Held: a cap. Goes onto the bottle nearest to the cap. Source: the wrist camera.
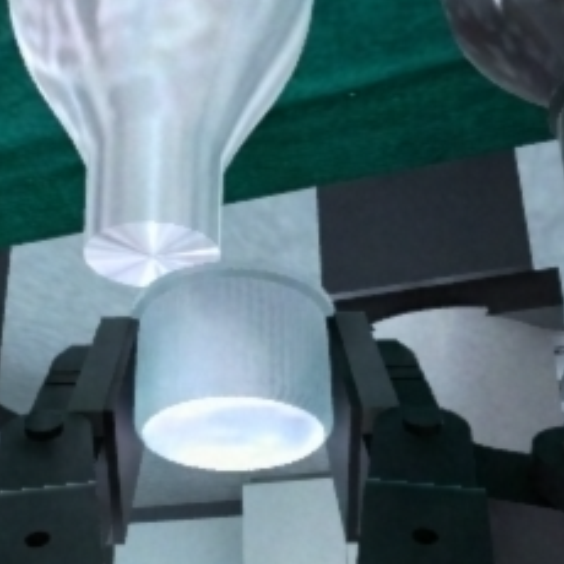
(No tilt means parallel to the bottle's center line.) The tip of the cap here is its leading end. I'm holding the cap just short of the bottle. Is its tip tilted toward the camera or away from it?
Away from the camera.

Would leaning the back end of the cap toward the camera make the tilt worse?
Yes

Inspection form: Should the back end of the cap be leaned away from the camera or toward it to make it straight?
The back end should be leaned 7° away from the camera.

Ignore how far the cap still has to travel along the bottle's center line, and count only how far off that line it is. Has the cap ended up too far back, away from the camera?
No

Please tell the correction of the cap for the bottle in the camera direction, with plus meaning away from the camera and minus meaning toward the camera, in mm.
+12 mm

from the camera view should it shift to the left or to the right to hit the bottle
to the left

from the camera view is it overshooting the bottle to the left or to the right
to the right

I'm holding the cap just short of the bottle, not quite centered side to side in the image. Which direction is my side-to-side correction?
Leftward.
